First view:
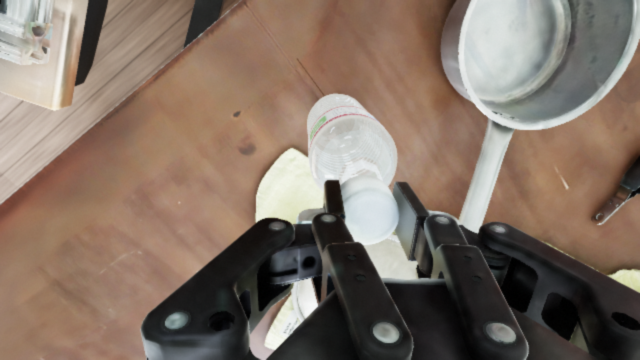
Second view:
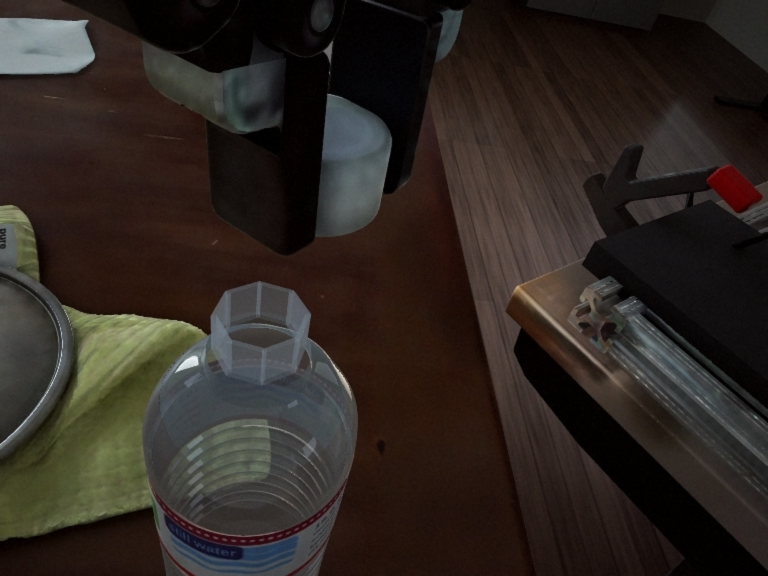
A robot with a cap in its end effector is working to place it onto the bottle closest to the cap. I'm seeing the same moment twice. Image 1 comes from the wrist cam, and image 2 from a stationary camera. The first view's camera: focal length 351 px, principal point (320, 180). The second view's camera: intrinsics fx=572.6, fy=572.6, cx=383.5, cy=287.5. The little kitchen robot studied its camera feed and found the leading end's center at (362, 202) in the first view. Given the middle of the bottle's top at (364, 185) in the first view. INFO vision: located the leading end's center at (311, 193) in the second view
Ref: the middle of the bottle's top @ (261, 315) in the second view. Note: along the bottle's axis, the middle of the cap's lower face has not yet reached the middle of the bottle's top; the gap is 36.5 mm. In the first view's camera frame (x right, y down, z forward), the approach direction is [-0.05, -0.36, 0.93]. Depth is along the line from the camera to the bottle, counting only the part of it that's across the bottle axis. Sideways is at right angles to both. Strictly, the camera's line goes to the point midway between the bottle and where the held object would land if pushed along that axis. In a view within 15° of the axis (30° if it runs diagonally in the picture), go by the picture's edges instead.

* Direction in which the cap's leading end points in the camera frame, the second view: [-0.19, 0.72, 0.67]

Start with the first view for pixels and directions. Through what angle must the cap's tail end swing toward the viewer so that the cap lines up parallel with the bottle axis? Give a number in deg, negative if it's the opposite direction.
0

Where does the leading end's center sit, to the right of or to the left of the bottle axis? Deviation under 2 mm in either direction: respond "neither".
Left

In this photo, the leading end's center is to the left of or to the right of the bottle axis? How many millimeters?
Left, 5 mm
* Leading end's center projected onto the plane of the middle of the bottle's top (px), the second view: (296, 310)
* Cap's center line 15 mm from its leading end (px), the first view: (367, 216)
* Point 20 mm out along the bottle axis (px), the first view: (370, 198)

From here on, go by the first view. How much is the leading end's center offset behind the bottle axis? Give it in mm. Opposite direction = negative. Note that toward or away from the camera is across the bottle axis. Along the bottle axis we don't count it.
-8

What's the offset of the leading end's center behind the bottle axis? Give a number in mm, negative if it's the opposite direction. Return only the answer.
-8
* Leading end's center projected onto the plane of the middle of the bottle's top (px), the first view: (352, 177)

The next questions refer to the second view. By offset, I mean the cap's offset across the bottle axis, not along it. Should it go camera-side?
Yes.

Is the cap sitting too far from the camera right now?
Yes
